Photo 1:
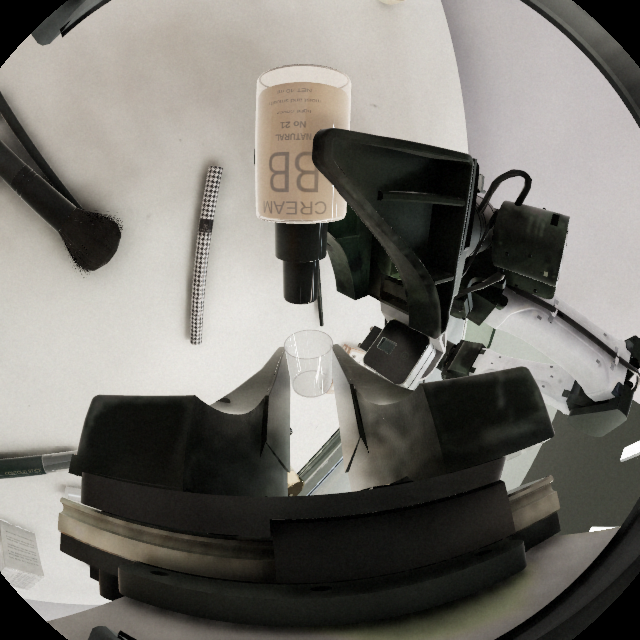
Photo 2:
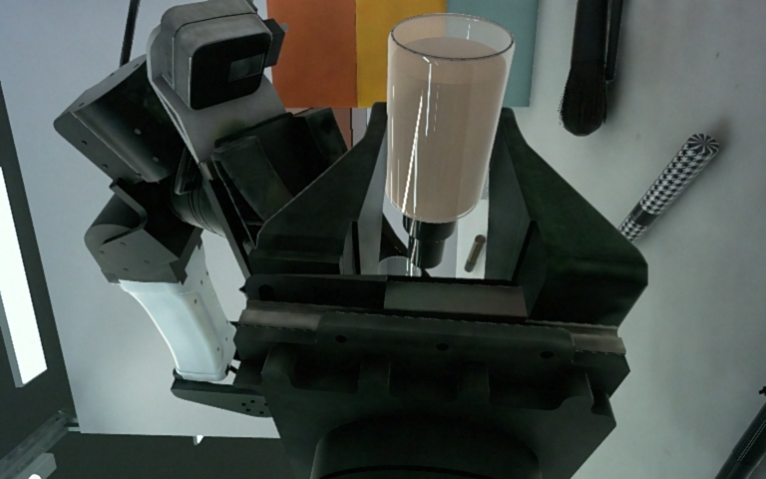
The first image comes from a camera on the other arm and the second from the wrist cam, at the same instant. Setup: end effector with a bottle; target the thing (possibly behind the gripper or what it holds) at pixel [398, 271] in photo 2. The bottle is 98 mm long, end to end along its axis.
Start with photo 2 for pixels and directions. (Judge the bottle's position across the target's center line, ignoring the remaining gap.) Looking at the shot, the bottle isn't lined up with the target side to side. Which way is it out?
Right
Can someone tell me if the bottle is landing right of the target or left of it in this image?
It's landing right of it.
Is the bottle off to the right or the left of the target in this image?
The right
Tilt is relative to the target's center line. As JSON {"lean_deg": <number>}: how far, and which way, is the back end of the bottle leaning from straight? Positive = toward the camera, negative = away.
{"lean_deg": 4.7}
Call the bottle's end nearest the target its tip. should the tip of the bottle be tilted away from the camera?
no
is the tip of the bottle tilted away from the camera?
yes
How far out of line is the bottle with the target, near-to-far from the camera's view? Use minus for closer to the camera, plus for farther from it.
-5.6 mm
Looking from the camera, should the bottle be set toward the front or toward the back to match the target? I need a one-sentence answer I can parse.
It should be set toward the back.
